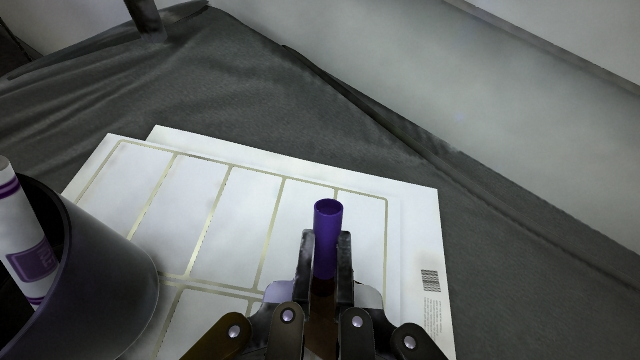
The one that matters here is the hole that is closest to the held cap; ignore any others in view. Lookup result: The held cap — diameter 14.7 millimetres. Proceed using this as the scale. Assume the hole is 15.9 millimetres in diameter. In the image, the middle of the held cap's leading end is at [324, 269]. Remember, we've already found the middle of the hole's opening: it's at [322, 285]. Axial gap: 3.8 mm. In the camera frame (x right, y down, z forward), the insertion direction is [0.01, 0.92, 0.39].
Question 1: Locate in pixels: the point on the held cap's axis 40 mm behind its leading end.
[328, 213]
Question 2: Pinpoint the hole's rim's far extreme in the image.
[322, 274]
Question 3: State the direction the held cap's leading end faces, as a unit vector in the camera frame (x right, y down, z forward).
[-0.04, 0.86, 0.51]
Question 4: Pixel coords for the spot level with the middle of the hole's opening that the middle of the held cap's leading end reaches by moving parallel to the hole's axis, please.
[324, 274]
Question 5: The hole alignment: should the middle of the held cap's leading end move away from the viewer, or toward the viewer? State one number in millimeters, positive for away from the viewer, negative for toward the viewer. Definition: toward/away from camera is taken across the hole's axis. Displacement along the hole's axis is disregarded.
-8
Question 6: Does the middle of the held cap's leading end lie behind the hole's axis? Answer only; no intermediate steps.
yes
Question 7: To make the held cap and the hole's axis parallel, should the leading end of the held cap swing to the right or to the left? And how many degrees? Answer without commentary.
right, 3°
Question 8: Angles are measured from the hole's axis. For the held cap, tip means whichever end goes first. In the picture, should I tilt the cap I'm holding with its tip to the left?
No
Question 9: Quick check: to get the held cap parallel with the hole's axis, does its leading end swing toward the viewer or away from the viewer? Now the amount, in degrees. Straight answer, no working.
toward, 8°
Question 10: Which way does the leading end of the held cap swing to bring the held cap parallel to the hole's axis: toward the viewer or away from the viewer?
toward
